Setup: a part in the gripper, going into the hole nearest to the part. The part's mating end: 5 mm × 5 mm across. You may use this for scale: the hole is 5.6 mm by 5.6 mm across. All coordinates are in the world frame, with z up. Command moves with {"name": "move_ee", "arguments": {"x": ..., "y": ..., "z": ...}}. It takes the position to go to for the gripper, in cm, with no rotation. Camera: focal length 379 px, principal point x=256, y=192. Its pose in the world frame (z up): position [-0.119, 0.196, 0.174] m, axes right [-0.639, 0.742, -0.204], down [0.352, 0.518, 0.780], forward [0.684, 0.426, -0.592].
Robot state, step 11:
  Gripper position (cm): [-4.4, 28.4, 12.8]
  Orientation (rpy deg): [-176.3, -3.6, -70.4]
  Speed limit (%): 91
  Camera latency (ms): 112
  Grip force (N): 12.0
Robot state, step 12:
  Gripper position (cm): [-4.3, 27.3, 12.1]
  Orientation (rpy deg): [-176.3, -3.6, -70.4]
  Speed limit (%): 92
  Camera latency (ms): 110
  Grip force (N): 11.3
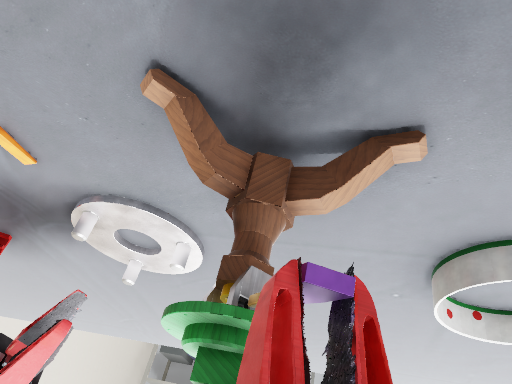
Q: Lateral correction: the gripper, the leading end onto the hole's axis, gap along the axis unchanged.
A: {"name": "move_ee", "arguments": {"x": -4.3, "y": 27.3, "z": 12.1}}
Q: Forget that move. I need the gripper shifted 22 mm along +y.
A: {"name": "move_ee", "arguments": {"x": -4.3, "y": 29.5, "z": 12.1}}
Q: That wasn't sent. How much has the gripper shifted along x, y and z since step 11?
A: [0.1, -1.1, -0.7]
